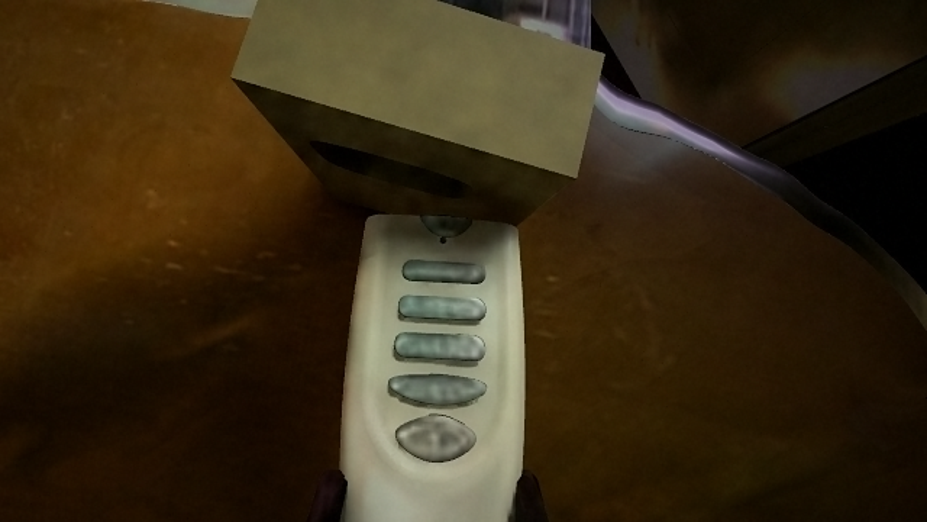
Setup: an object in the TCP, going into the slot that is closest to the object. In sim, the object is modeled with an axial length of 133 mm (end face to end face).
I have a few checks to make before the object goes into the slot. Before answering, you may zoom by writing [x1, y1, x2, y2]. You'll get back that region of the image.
[240, 12, 750, 522]
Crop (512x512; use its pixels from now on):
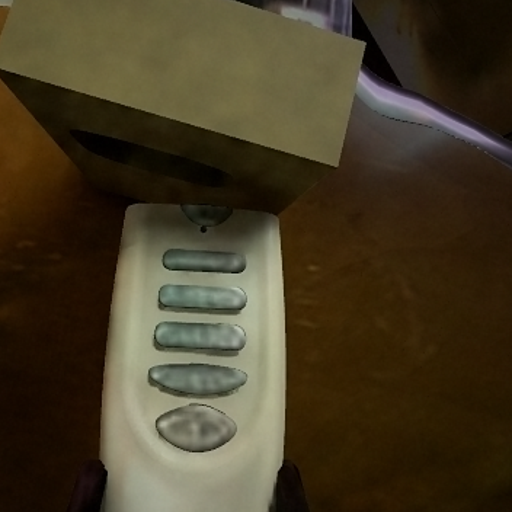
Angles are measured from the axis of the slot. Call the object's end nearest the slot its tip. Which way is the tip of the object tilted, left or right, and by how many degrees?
Left, 10.9 degrees
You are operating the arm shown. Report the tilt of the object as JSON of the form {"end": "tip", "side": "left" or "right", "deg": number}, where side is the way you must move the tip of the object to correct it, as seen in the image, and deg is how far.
{"end": "tip", "side": "right", "deg": 10.9}
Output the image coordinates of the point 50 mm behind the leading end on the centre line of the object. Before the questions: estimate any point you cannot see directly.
(196, 375)
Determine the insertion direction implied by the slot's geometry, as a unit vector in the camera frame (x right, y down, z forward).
[0.25, -0.96, 0.12]
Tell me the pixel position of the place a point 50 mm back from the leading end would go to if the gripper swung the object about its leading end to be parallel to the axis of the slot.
(161, 367)
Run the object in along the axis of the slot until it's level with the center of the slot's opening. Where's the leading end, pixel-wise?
(212, 178)
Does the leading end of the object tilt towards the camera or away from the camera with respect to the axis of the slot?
Away
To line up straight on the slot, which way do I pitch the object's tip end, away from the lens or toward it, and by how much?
Toward the lens, 12.2°
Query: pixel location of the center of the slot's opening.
(154, 161)
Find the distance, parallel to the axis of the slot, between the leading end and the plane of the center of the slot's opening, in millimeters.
13.2 mm
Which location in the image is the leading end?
(202, 215)
